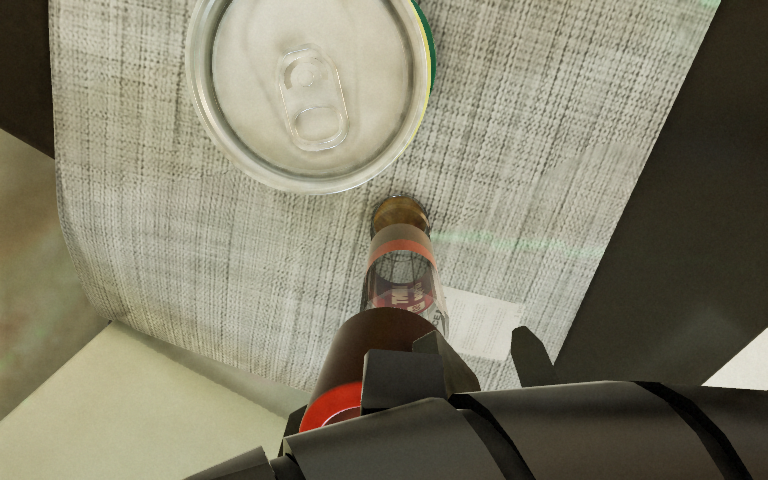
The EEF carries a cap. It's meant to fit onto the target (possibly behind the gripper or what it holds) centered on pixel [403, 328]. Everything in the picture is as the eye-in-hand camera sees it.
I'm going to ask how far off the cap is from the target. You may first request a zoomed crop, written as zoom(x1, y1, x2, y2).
zoom(310, 240, 530, 460)
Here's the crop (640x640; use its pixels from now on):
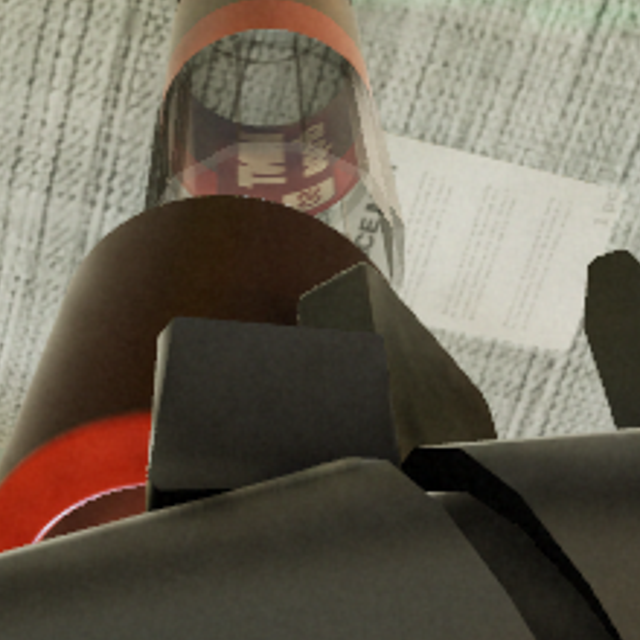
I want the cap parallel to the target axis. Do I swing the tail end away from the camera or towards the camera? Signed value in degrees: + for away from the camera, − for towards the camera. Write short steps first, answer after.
Leading end at [233, 355]
10 mm back along its center line: [223, 411]
If it were straight, that would be at [233, 416]
The difference has a component of 4.7 px towards the camera
At about 8.14 px/mm, that's 4.7 / 8.14 = 0.6 mm
Its tail end leans asin(0.6 / 10) = 3° that way, so its leading end points away from the camera
Answer: +3
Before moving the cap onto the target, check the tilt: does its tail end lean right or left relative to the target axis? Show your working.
Leading end at [233, 355]
10 mm back along its center line: [223, 411]
If it were straight, that would be at [233, 416]
The difference has a component of 9.4 px left
At about 9.92 px/mm, that's 9.4 / 9.92 = 0.9 mm
Its tail end leans asin(0.9 / 10) = 5° that way, so its leading end points right
Answer: left
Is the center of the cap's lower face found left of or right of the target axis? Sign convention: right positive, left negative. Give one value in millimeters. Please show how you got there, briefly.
Leading end at [233, 355], target at [273, 258]
Gap along the axis ≈ 20.8 mm
Pushed straight on, it lands at [234, 252]
Its miss has a component of 38.2 px left
Scale that way ≈ 8.14 px/mm
Offset = 38.2 / 8.14 = 4.7 mm
Answer: -4.7
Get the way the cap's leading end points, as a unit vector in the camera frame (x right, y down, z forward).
[0.12, -0.30, 0.95]
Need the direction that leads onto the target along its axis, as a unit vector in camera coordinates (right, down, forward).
[0.02, -0.36, 0.93]
